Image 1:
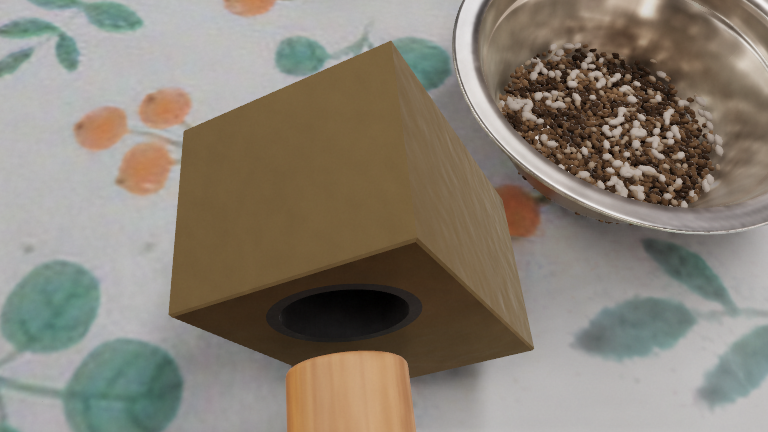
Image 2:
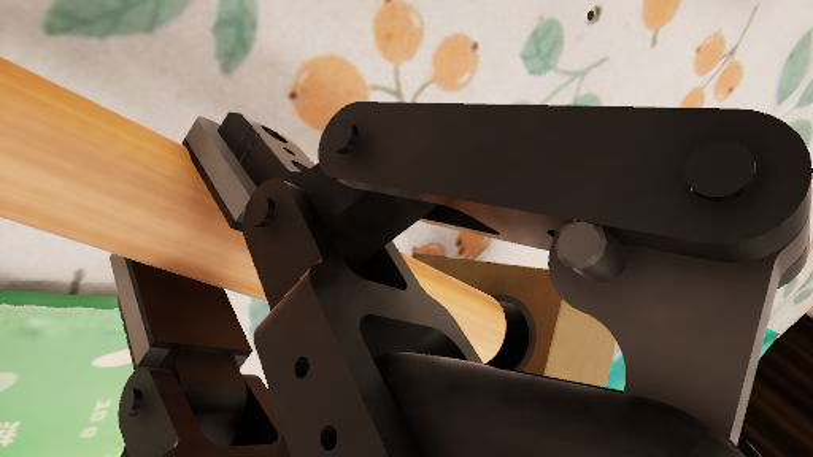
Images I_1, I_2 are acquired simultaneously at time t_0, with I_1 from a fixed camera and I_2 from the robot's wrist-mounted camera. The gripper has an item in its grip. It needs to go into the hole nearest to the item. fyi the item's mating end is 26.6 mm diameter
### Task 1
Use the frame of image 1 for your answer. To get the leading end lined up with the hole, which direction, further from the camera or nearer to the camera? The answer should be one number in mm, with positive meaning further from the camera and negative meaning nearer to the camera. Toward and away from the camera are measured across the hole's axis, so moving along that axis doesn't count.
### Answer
-0.2
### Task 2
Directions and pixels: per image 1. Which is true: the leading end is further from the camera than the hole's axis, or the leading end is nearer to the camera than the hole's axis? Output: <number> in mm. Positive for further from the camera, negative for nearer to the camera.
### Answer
0.2
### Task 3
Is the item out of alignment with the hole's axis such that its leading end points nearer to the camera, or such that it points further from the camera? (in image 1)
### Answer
nearer
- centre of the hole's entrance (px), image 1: (345, 315)
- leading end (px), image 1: (346, 367)
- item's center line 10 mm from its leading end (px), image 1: (350, 414)
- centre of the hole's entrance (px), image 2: (494, 338)
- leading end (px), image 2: (476, 330)
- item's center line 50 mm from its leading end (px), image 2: (375, 289)
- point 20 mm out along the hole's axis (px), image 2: (462, 325)
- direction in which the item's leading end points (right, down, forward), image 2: [0.69, 0.37, 0.62]
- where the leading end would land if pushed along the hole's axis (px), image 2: (494, 337)
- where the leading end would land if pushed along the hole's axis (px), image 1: (343, 316)
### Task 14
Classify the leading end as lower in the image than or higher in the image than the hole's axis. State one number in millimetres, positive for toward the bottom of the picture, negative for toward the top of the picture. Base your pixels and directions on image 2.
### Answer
-0.4
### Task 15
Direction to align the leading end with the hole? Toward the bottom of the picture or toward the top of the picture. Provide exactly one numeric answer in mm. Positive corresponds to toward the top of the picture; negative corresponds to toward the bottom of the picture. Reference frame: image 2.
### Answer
-0.4
